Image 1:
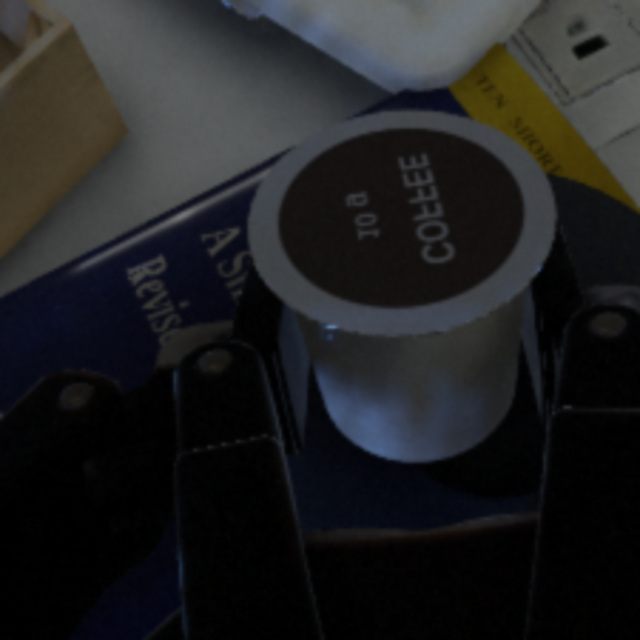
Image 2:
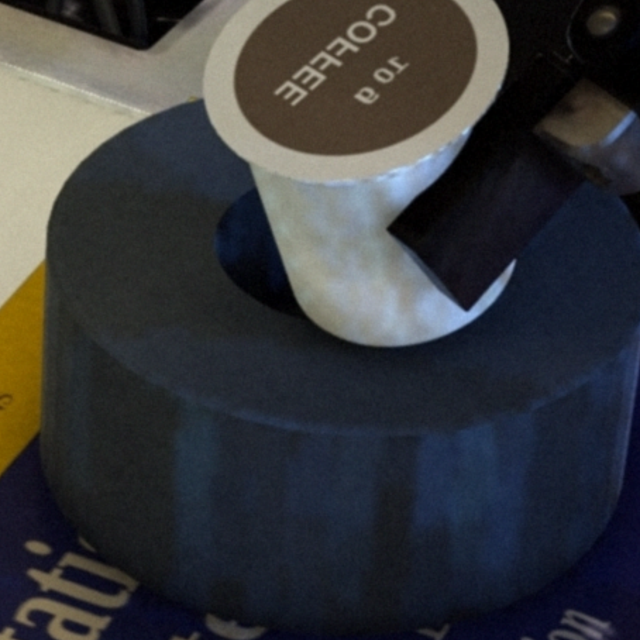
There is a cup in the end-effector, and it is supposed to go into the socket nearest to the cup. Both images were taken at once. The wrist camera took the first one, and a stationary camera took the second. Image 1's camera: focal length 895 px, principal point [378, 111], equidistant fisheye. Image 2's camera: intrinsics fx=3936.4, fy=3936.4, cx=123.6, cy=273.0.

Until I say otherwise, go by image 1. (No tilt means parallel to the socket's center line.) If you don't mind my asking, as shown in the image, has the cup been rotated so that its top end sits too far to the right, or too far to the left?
Its top end sits 2° too far to the left.
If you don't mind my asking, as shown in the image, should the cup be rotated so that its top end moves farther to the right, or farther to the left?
Its top end should move 2° farther to the right.
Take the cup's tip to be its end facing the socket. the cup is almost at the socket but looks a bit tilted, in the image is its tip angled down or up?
its tip is angled down.
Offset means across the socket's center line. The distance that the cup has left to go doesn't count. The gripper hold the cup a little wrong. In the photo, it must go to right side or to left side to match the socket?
Right side
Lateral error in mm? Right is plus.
-15.5 mm
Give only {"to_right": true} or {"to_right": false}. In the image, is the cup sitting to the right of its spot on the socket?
{"to_right": false}
